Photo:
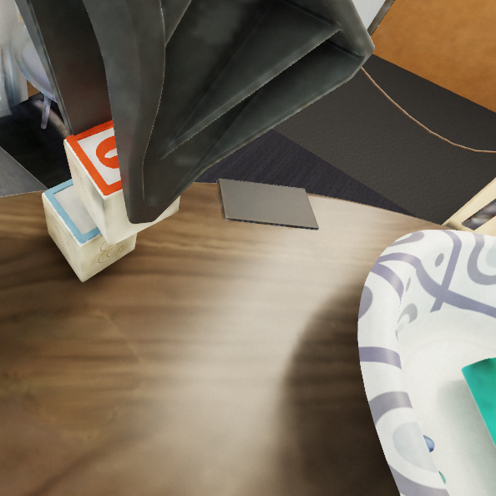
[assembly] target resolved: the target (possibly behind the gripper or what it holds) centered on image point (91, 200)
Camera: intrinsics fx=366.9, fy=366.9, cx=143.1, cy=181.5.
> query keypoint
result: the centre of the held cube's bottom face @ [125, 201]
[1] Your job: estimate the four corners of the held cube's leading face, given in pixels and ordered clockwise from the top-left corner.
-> [73, 190], [138, 162], [179, 212], [110, 247]
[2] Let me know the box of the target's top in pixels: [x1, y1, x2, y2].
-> [41, 165, 140, 243]
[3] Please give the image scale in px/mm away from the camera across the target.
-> 2.0
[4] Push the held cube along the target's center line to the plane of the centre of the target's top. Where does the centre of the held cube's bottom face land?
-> [124, 207]
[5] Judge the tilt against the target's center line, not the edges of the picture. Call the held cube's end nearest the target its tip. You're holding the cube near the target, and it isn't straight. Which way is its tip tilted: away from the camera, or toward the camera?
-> away
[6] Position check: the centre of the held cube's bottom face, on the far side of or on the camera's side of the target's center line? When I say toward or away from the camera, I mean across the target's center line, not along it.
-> camera's side
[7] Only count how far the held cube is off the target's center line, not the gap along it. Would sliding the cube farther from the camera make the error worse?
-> No
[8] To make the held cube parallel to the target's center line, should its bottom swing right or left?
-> left
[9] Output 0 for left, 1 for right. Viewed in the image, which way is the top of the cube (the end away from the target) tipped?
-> 0
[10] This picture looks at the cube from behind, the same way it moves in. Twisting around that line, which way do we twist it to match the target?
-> Counterclockwise.
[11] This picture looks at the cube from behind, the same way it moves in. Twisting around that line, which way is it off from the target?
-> Clockwise.
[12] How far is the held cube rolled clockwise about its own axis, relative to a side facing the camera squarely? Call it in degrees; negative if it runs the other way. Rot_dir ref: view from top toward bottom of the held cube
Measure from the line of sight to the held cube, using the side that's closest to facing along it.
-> -31
